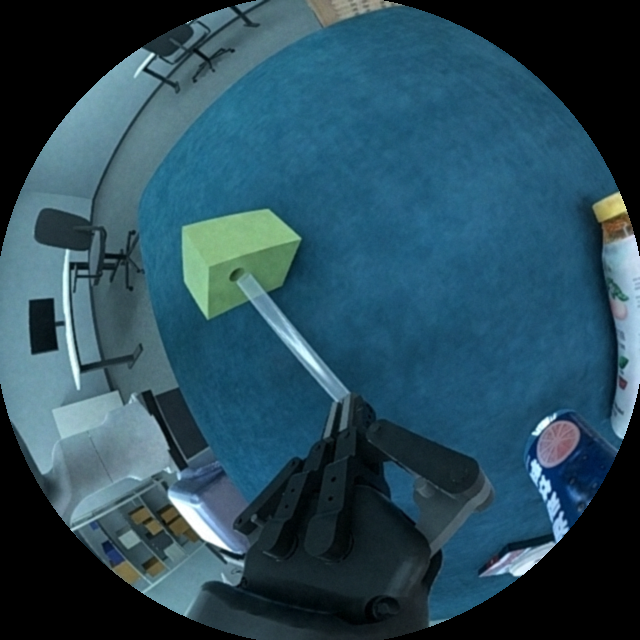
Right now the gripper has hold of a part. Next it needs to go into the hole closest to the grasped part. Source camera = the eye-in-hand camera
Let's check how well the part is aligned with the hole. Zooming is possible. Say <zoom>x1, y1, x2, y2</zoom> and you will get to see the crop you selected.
<zoom>220, 230, 320, 330</zoom>
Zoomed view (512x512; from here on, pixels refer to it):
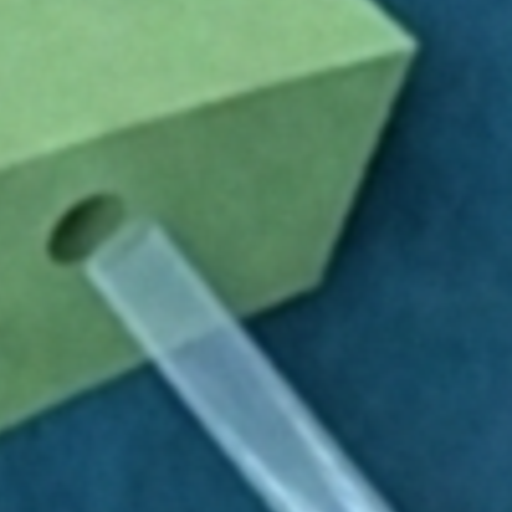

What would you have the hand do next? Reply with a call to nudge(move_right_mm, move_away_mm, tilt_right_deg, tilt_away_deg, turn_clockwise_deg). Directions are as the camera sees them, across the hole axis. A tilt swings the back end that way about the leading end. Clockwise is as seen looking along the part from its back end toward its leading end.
nudge(-2.0, -3.3, 1, -14, 0)

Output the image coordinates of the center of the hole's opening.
(86,229)

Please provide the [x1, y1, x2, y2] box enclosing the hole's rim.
[46, 192, 125, 264]

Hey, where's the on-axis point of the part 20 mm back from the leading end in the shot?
(213,363)

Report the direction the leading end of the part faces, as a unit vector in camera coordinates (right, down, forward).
[-0.64, -0.77, -0.03]

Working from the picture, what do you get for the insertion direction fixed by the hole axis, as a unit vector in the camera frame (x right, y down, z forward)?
[-0.66, -0.72, 0.20]

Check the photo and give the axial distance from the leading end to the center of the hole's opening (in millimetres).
3.1

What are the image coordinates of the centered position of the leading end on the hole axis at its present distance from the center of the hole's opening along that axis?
(99,244)
